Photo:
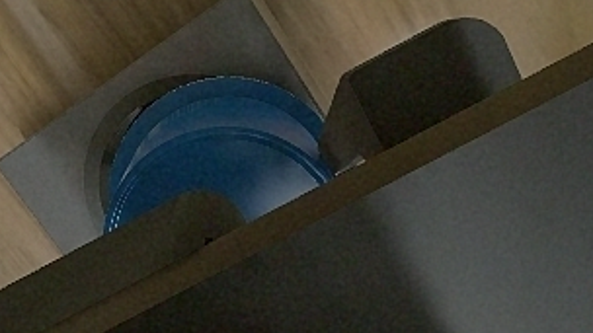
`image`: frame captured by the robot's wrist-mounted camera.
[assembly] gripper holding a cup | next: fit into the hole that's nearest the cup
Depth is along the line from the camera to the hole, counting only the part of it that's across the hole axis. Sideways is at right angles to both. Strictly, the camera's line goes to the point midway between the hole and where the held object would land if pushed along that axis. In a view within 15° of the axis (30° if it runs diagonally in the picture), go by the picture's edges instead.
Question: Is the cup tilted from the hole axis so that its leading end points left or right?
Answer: left
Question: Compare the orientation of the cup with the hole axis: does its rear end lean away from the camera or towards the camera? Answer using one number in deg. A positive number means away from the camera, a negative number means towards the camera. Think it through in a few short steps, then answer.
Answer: Leading end at (229,193)
10 mm back along its center line: (229,202)
If it were straight, that would be at (223,205)
The difference has a component of 5.0 px towards the camera
At about 2.74 px/mm, that's 5.0 / 2.74 = 1.8 mm
Its rear end leans asin(1.8 / 10) = 10° that way, so its leading end points away from the camera
Final answer: -10
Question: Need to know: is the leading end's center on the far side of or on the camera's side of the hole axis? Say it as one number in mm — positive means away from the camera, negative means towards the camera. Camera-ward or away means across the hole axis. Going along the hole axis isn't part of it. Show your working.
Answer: Leading end at (229,193), hole at (199,197)
Gap along the axis ≈ 11.1 mm
Pushed straight in, it lands at (235,181)
Its miss has a component of 32.1 px towards the camera
Scale that way ≈ 2.39 px/mm
Offset = 32.1 / 2.39 = 13.4 mm
Final answer: -13.4
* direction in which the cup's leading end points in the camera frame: [-0.02, -0.14, 0.99]
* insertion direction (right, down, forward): [0.17, -0.24, 0.96]
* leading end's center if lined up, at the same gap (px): (191,210)
